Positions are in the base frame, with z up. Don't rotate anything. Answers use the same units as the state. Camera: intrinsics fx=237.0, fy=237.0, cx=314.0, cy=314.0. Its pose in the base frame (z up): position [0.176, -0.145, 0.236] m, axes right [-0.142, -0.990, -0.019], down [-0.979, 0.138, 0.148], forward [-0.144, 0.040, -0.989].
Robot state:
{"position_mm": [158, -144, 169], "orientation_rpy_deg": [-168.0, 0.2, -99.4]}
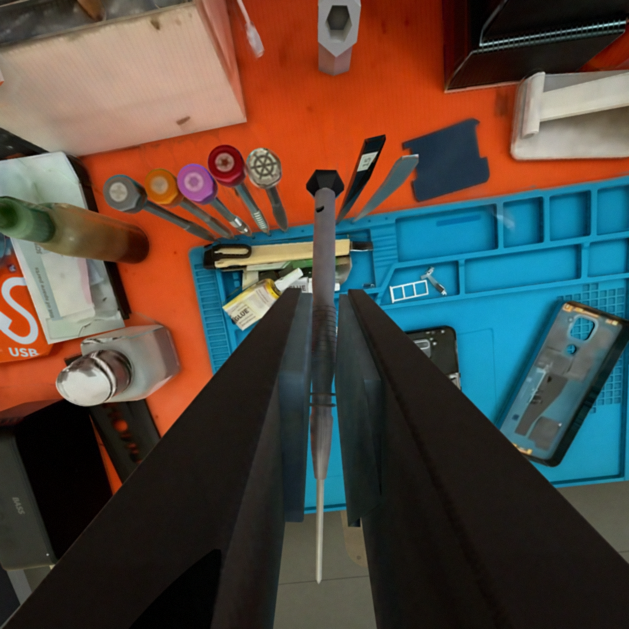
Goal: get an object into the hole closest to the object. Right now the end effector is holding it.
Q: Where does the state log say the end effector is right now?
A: [158, -144, 169]
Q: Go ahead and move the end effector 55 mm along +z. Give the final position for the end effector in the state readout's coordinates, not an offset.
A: [158, -144, 224]
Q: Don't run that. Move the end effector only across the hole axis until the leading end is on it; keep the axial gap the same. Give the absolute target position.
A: [157, -151, 169]
